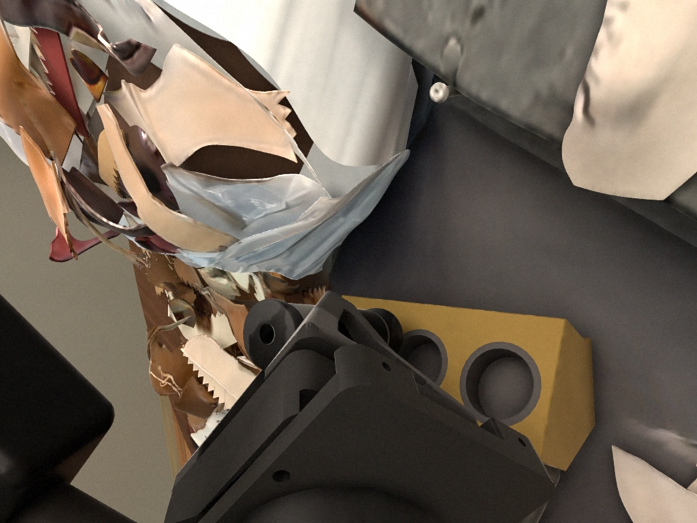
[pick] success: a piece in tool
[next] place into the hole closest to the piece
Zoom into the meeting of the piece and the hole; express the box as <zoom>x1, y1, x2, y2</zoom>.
<zoom>230, 210, 540, 520</zoom>
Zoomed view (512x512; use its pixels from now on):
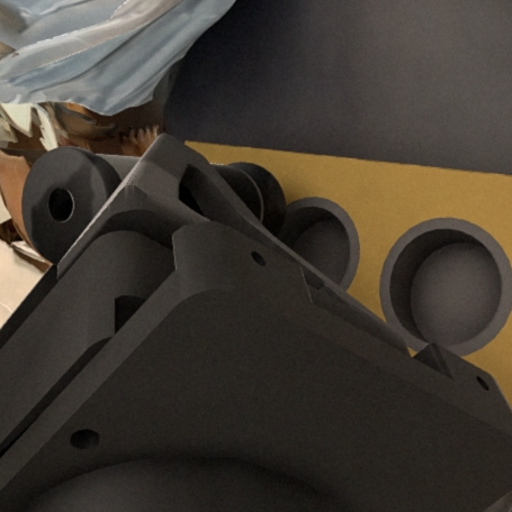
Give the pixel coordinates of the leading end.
[248, 208]
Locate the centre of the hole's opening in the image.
[305, 254]
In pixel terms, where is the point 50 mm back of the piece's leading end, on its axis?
[149, 207]
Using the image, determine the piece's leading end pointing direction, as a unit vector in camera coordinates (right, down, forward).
[0.58, 0.14, 0.80]
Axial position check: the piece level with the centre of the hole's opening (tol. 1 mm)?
No
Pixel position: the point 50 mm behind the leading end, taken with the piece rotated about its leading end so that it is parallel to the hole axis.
[144, 149]
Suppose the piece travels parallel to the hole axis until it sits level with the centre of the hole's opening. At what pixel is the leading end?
[276, 224]
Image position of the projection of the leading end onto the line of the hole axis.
[277, 239]
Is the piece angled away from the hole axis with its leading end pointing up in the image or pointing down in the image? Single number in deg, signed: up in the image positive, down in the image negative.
15
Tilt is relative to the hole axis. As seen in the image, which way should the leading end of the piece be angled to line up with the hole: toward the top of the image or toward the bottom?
bottom
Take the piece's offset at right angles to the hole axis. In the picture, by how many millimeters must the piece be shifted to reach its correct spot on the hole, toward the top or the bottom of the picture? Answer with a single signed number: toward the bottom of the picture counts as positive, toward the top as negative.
+4 mm
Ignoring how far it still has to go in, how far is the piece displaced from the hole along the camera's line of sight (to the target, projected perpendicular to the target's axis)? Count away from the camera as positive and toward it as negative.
+15 mm
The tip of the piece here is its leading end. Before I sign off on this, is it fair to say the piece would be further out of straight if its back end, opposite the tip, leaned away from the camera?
No
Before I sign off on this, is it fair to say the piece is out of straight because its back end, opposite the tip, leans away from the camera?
No
